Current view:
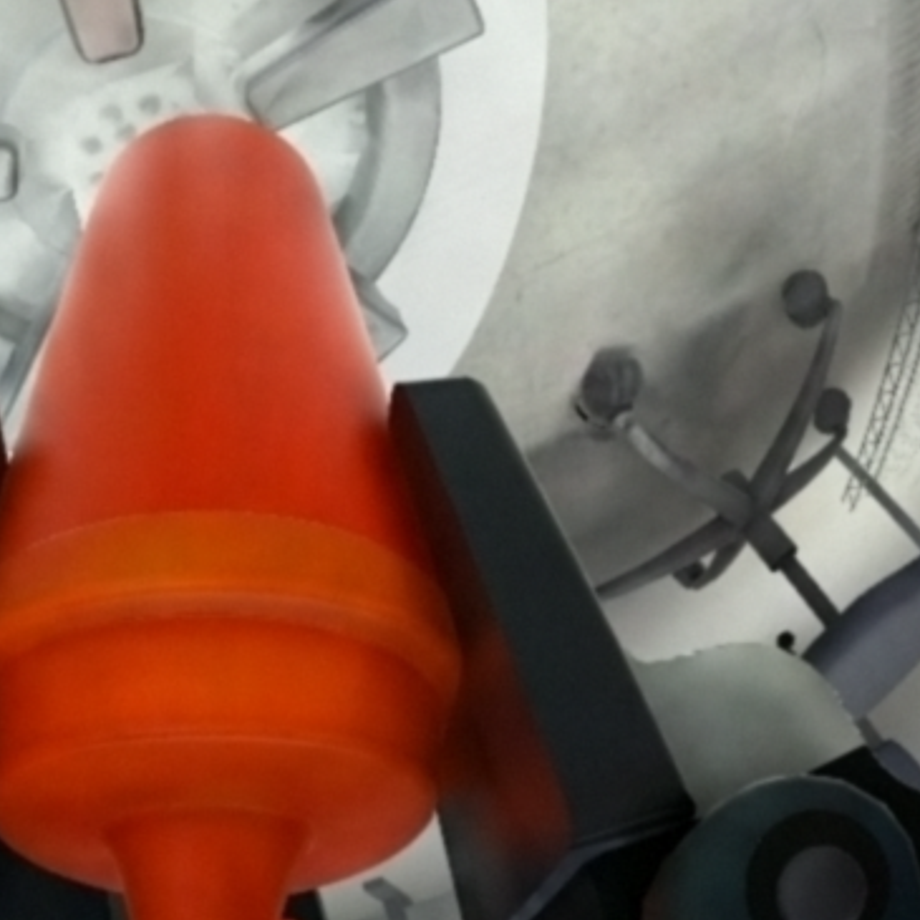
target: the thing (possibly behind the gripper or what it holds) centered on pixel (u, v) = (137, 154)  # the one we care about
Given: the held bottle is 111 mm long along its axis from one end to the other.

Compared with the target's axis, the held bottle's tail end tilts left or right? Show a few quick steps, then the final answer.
Leading end at (209, 221)
50 mm back along its center line: (209, 424)
If it were straight, that would be at (295, 443)
The difference has a component of 76.3 px left
At about 9.81 px/mm, that's 76.3 / 9.81 = 7.8 mm
Its tail end leans asin(7.8 / 50) = 9° that way, so its leading end points right
Final answer: left

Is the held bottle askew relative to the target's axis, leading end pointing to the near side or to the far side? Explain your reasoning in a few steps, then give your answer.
If it were straight, the held bottle would be seen about 30° from end-on
It's seen about 24° from end-on
Its tail end leans 30 - 24 = 6° to the near side, so its leading end points to the far side
Final answer: far side

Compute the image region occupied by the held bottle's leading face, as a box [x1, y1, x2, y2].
[94, 111, 323, 319]

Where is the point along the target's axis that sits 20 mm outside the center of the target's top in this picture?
(148, 198)

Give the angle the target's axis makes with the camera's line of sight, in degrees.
23 degrees

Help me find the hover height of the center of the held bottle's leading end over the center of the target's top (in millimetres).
36.7 mm

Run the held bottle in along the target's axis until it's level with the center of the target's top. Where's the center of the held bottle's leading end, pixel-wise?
(175, 135)
